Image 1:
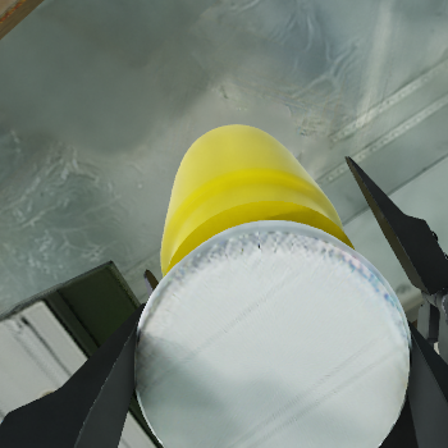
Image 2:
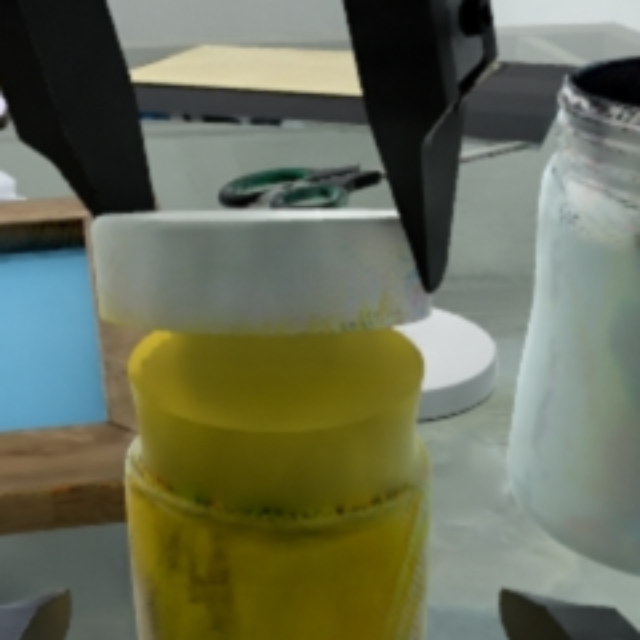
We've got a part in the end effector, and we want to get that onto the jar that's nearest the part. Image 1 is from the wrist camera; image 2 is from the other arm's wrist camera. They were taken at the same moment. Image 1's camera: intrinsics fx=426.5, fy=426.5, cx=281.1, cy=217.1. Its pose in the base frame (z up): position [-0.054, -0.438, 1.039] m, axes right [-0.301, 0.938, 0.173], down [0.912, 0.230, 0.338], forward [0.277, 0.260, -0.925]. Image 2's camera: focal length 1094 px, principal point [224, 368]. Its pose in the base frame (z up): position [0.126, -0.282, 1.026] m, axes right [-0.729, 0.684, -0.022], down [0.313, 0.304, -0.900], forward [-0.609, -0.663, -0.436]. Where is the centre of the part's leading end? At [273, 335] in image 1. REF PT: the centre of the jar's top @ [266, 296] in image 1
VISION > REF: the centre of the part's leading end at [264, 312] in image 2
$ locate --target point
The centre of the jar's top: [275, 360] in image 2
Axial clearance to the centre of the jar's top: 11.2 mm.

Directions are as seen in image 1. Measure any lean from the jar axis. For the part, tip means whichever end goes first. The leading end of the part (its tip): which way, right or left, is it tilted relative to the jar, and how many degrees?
Right, 4°
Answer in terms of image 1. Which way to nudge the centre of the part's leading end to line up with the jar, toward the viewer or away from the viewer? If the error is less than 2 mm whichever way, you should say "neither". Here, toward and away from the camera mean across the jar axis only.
toward
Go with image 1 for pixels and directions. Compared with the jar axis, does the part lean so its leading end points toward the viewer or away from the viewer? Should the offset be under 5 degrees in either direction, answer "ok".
away
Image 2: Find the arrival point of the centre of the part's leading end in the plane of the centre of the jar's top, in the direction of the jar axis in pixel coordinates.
[264, 369]
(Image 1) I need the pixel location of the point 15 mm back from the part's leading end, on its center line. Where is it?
[274, 362]
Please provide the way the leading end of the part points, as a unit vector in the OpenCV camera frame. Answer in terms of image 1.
[-0.04, -0.10, 0.99]
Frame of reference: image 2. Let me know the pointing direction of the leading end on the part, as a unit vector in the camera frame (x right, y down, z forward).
[0.01, 0.99, 0.17]
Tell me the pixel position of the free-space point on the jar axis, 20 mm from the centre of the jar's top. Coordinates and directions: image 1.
[278, 342]
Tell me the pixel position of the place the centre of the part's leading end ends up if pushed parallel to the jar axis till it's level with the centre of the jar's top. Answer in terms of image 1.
[266, 311]
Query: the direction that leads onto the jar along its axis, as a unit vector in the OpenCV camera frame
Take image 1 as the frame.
[-0.17, -0.34, 0.93]
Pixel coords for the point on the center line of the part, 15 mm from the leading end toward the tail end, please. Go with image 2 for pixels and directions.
[264, 225]
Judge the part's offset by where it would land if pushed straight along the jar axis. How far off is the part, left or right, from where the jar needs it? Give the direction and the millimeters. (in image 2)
1.9 mm left
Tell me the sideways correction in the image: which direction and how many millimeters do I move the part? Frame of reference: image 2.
Right, 1.9 mm
